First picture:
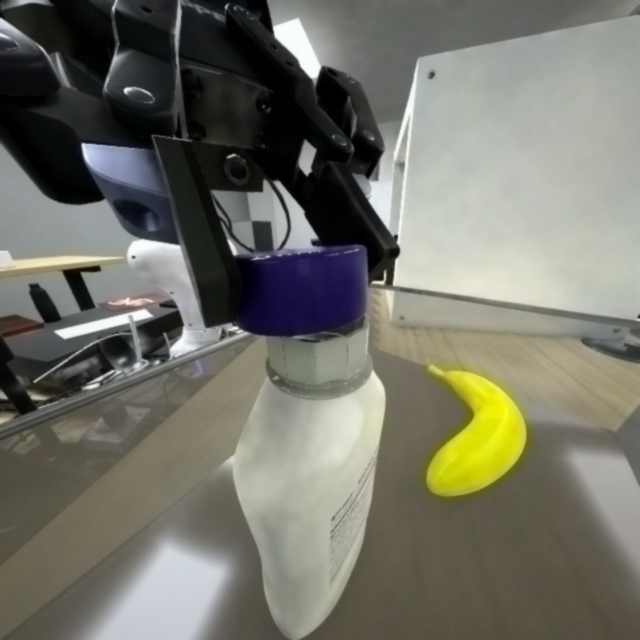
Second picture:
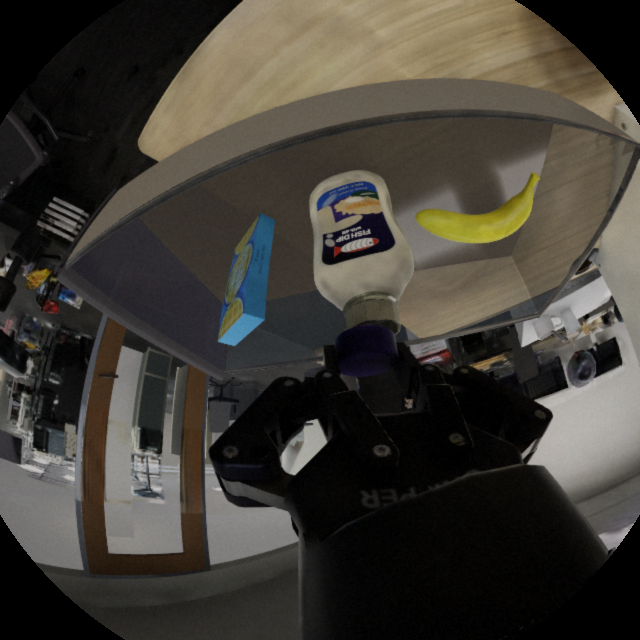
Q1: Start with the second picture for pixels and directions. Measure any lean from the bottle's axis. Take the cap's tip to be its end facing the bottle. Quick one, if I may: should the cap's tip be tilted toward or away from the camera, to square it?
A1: Toward
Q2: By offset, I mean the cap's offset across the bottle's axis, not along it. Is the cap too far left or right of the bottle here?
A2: left
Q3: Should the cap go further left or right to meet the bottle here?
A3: right
